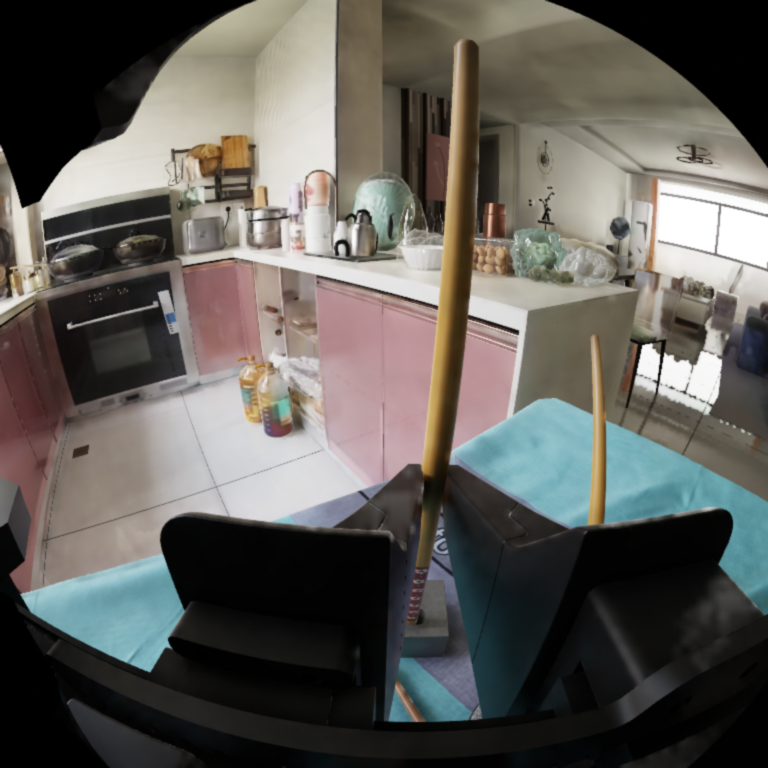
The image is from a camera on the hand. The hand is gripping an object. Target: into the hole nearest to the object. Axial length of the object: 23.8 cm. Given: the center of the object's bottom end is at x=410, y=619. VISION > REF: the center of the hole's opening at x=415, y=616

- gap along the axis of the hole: 1 mm
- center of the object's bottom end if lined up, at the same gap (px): x=415, y=615
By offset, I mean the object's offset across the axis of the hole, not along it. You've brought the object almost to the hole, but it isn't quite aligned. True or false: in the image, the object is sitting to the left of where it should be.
True
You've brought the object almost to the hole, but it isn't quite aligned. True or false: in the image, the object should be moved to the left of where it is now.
False
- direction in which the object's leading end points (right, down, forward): [0.01, 0.79, 0.61]
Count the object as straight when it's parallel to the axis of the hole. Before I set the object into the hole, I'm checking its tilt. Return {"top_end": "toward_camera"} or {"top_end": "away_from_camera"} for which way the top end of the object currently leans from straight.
{"top_end": "toward_camera"}
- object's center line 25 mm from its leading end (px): x=412, y=606
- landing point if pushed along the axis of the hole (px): x=410, y=620
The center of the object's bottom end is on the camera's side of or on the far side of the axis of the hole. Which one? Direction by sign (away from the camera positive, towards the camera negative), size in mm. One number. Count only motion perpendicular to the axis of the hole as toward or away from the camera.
-3
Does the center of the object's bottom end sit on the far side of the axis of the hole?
no
